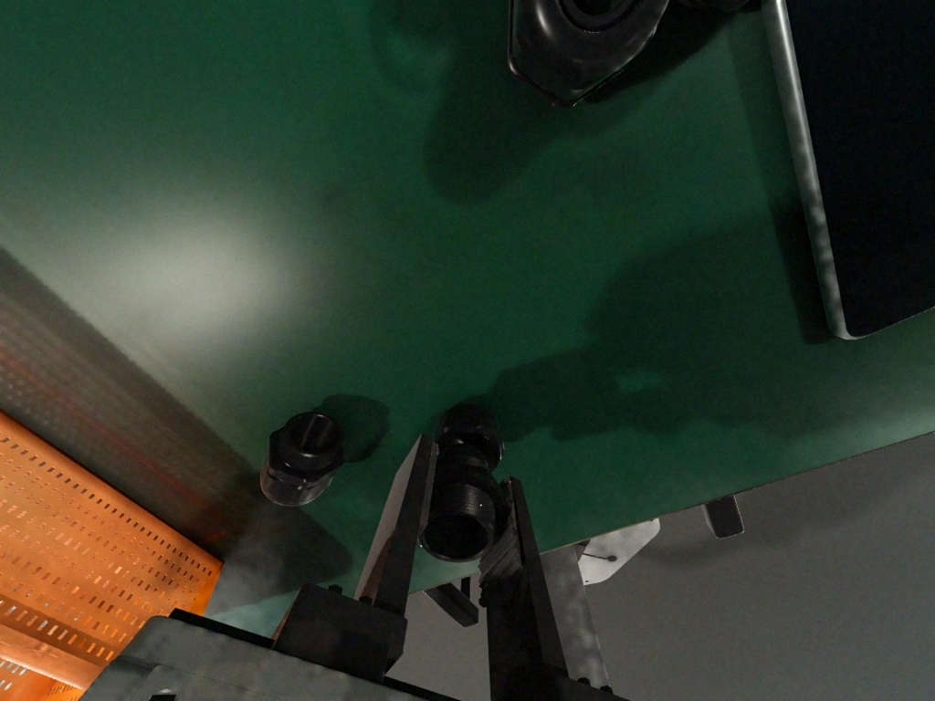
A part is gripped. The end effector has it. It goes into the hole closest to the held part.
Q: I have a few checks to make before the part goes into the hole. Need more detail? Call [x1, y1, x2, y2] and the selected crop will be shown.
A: [360, 380, 570, 590]
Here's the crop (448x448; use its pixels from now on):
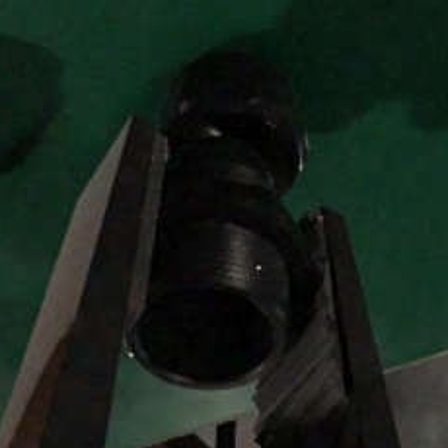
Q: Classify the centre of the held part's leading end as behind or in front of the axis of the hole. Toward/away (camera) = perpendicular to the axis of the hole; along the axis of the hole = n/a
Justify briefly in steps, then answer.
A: Leading end at (217, 167), hole at (229, 162)
Gap along the axis ≈ 5.3 mm
Pushed straight in, it lands at (218, 152)
Its miss has a component of 9.1 px toward the viewer
Scale that way ≈ 2.84 px/mm
Offset = 9.1 / 2.84 = 3.2 mm
=> In front
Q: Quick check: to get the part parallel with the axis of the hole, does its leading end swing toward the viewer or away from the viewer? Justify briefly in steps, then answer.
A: If it were straight, the part would be seen about 46° from end-on
It's seen about 43° from end-on
Its rear end leans 46 - 43 = 3° toward the viewer, so its leading end points away from the viewer
=> Toward
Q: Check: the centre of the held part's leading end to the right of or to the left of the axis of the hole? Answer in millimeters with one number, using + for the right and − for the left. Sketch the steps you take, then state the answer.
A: Leading end at (217, 167), hole at (229, 162)
Gap along the axis ≈ 5.3 mm
Pushed straight in, it lands at (218, 152)
Its miss has a component of 11.0 px to the left
Scale that way ≈ 3.84 px/mm
Offset = 11.0 / 3.84 = 2.9 mm
=> -2.9
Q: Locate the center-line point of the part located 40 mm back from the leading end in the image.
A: (207, 311)
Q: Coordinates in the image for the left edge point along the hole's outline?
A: (165, 158)
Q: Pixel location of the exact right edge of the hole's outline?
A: (292, 166)
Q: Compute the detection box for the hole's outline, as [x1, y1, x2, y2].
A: [166, 113, 292, 206]
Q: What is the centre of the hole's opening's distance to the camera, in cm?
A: 18.7 cm
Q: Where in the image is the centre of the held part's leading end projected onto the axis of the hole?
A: (228, 177)
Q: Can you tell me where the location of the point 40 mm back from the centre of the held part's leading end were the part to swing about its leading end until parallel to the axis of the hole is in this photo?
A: (207, 320)
